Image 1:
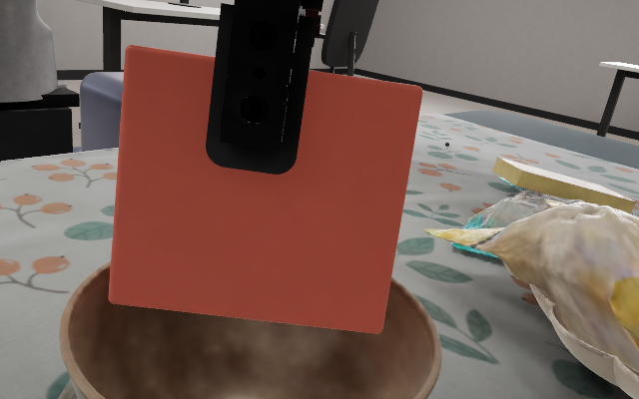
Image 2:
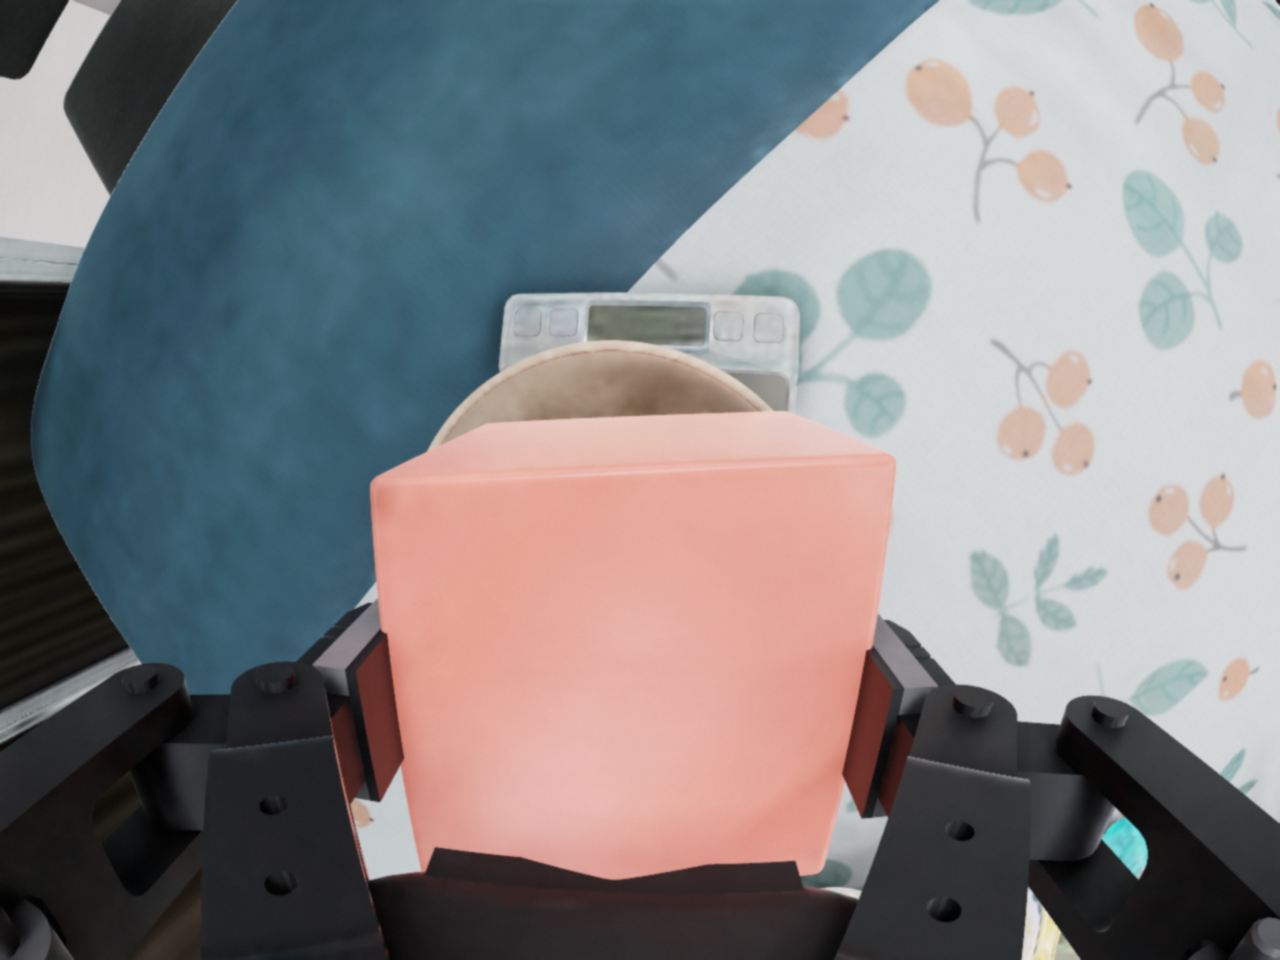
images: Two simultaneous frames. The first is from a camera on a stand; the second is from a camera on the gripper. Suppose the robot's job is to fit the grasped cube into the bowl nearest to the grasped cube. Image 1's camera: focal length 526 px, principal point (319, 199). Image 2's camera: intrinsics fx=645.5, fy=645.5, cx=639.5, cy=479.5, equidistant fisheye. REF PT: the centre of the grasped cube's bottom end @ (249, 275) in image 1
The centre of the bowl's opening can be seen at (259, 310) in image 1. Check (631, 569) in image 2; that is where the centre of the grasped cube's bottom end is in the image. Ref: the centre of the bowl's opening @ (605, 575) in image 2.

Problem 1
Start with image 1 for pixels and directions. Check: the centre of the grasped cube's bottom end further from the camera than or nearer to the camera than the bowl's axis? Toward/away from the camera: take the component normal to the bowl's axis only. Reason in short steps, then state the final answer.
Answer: Image 1: leading end at (249, 275), bowl at (259, 310)
Image 2: leading end at (631, 569), bowl at (605, 575)
Let g be the gap along the axis, d the offset away from image 1's camera, and s the offset to the right in image 1
s ≈ -4.4 mm
In image 1 it looks 10.9 mm out along the axis: 0.84 g + 0.54 d + 0.01 s = 10.9
In image 2 it looks 4.3 mm across the axis (right is positive): 0.82 d + 0.57 s = 4.3
Solving: g = 7.7 mm, d = 8.3 mm
Answer: Further
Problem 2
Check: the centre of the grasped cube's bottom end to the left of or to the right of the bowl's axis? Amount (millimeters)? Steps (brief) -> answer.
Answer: Leading end at (249, 275), bowl at (259, 310)
Gap along the axis ≈ 7.6 mm
Pushed straight in, it lands at (247, 295)
Its miss has a component of 13.2 px to the left
Scale that way ≈ 3.03 px/mm
Offset = 13.2 / 3.03 = 4.4 mm
Answer: Left, 4.4 mm
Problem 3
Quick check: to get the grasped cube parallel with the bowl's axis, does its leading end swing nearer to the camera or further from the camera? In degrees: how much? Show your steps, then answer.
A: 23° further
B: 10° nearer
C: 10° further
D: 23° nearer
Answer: Leading end at (249, 275)
30 mm back along its center line: (260, 187)
If it were straight, that would be at (258, 191)
The difference has a component of 5.5 px further from the camera
At about 1.08 px/mm, that's 5.5 / 1.08 = 5.1 mm
Its tail end leans asin(5.1 / 30) = 10° that way, so its leading end points nearer to the camera
Answer: C
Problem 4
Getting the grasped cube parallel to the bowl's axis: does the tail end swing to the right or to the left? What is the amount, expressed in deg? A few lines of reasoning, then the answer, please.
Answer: Leading end at (249, 275)
30 mm back along its center line: (260, 187)
If it were straight, that would be at (258, 191)
The difference has a component of 1.2 px to the right
At about 3.16 px/mm, that's 1.2 / 3.16 = 0.4 mm
Its tail end leans asin(0.4 / 30) = 1° that way, so its leading end points to the left
Answer: Left, 1°
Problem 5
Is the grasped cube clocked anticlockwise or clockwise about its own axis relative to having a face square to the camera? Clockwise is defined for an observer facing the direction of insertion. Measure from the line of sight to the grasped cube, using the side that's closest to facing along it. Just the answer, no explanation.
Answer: Clockwise
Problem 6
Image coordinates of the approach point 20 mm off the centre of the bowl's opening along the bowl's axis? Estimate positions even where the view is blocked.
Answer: (265, 255)
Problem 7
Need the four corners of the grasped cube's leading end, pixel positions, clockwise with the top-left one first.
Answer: (87, 302), (159, 234), (355, 258), (381, 336)
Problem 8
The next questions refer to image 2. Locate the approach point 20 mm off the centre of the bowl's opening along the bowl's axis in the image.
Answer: (585, 603)
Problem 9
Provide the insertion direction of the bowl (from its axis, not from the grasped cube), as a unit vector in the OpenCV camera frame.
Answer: [0.17, -0.18, 0.97]
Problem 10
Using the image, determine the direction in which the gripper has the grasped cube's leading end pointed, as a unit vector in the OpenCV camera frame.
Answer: [0.00, -0.19, 0.98]
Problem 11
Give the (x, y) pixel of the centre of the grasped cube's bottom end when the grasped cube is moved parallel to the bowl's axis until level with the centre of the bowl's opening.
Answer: (636, 560)
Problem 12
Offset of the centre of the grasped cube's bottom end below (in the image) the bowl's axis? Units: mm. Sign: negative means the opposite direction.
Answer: -4.5
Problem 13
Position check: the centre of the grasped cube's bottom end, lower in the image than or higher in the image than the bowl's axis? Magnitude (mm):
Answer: Higher, 4.5 mm
